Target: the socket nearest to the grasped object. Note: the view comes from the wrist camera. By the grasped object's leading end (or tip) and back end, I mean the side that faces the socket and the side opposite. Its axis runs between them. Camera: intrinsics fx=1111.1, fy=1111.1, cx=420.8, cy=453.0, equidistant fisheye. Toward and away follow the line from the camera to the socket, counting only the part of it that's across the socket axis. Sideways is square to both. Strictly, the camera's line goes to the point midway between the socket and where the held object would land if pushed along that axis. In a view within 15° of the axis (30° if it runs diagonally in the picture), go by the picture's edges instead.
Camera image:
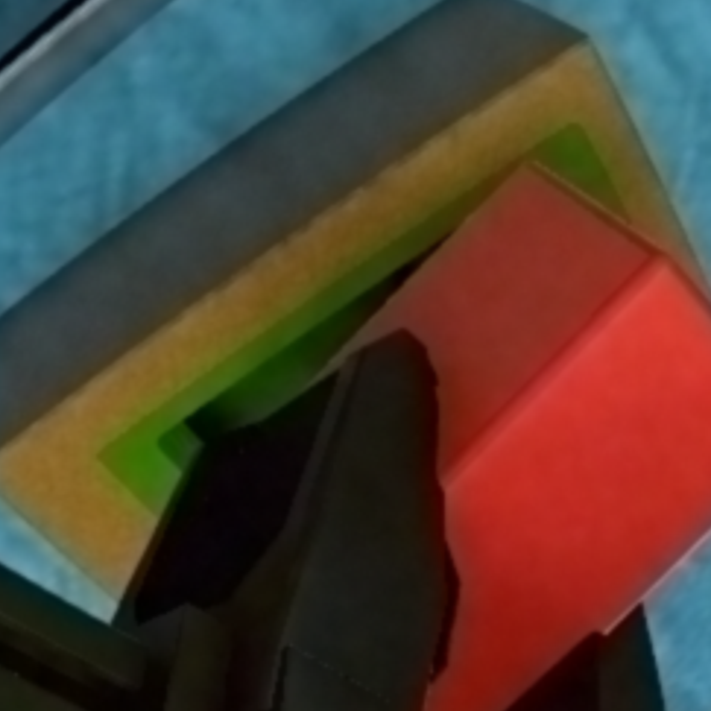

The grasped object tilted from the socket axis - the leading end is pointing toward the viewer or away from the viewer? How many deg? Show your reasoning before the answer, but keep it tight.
If it were straight, the grasped object would be seen about 37° from end-on
It's seen about 35° from end-on
Its back end leans 37 - 35 = 2° toward the viewer, so its leading end points away from the viewer
Answer: 2° away
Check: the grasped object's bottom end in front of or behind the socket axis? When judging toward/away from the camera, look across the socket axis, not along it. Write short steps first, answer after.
Leading end at (422, 425), socket at (403, 385)
Gap along the axis ≈ 19.3 mm
Pushed straight in, it lands at (377, 347)
Its miss has a component of 45.8 px toward the viewer
Scale that way ≈ 6.38 px/mm
Offset = 45.8 / 6.38 = 7.2 mm
Answer: in front
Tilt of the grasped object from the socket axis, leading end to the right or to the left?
left
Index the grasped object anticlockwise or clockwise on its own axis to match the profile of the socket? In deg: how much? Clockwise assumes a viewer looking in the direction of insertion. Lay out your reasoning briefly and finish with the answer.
Across its leading end, its midline runs from (250, 600) to (605, 237)
Matched to the socket, that would run from (215, 573) to (631, 275)
So it's rolled about 12° anticlockwise
Answer: 12° clockwise
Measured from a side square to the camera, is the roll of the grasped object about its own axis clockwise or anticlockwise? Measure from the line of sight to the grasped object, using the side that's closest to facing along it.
anticlockwise
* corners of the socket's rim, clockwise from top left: (152, 441), (543, 170), (633, 336), (282, 575)
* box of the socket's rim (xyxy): [152, 170, 633, 575]
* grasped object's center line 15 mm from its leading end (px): (467, 493)
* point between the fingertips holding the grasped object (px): (440, 495)
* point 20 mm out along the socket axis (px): (451, 468)
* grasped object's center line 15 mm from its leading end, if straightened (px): (464, 499)
